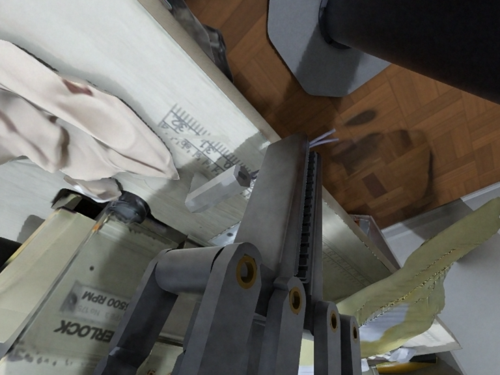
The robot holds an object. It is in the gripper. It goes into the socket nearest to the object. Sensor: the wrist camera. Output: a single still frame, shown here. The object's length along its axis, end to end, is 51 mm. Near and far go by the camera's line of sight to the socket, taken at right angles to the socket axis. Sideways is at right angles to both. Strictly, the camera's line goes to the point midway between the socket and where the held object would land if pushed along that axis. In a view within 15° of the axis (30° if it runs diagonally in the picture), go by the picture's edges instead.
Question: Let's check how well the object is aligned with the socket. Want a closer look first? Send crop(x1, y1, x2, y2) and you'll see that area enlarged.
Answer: crop(200, 120, 300, 220)
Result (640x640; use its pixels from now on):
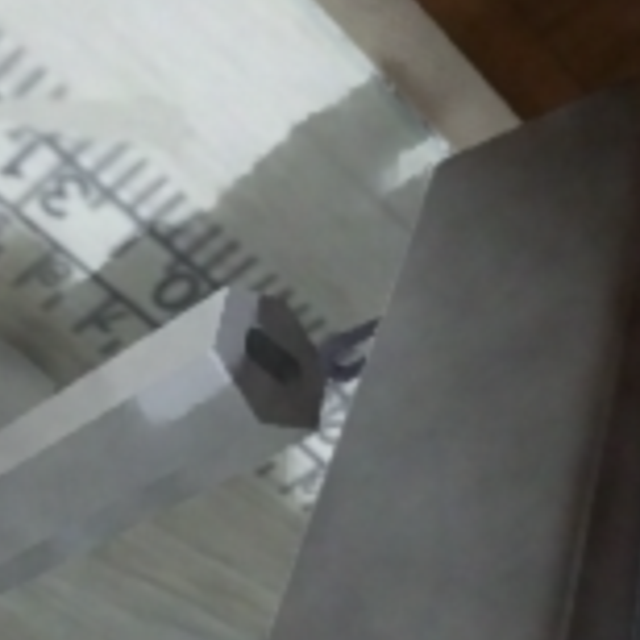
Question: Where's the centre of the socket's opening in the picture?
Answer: [273, 359]
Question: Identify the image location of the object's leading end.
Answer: [323, 371]
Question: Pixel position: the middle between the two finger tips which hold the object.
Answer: [600, 228]
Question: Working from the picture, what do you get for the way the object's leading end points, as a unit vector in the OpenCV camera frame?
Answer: [-0.78, 0.40, 0.49]
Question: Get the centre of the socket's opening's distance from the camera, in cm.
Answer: 12.2 cm
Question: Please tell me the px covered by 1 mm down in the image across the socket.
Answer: 10.8
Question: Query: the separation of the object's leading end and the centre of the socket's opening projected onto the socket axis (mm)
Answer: 3.9 mm
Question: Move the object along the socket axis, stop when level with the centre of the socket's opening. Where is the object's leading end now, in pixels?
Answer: [292, 388]
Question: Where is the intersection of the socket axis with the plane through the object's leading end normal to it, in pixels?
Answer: [304, 341]
